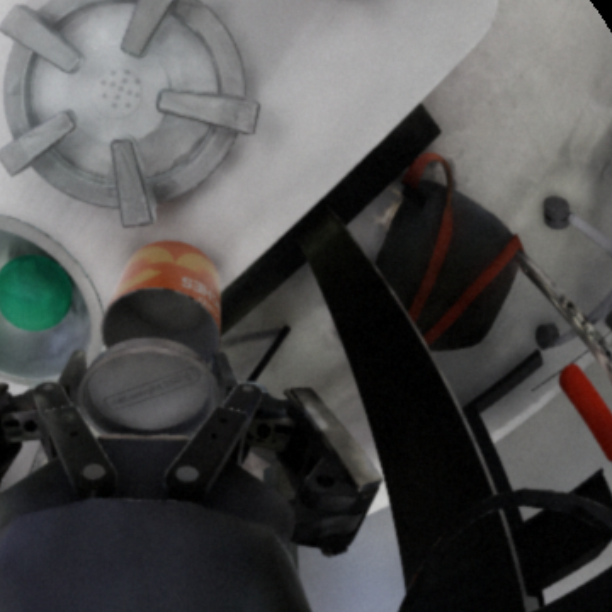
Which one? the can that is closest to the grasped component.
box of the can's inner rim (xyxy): [103, 289, 218, 379]
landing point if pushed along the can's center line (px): [158, 343]
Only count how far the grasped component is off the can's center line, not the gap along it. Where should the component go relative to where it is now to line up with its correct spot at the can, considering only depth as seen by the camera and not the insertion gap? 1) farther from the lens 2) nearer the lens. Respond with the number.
2
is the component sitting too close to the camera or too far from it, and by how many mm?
too far from the camera, 3.6 mm
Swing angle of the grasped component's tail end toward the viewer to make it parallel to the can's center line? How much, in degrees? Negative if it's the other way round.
-5
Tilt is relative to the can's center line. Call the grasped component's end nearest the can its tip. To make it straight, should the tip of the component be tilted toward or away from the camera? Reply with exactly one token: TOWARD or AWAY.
TOWARD
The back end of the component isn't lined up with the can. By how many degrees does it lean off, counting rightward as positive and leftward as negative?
+8°
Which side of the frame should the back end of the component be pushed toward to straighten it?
Left
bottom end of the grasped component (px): [148, 389]
